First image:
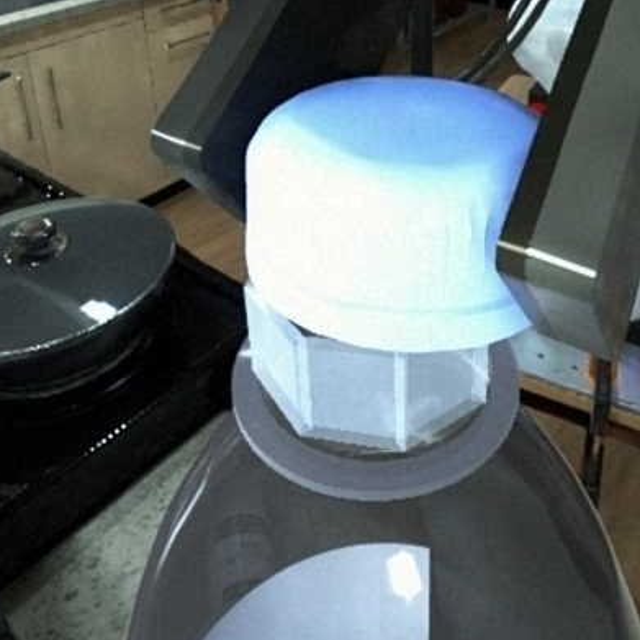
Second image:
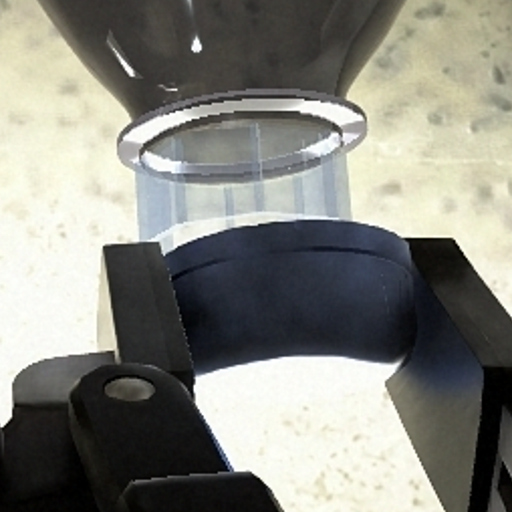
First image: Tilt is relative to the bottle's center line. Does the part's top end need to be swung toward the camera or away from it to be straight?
The top end needs to be swung toward the camera.
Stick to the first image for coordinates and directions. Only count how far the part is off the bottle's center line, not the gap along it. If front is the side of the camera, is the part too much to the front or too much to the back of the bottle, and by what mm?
Too much to the front, 1 mm.
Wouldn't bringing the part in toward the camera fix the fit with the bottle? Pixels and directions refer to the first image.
No
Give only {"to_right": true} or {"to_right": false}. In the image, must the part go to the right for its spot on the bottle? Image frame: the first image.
{"to_right": false}
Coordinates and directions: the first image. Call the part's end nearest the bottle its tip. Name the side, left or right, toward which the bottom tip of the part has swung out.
left
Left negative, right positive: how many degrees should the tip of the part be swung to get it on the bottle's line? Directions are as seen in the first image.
3°
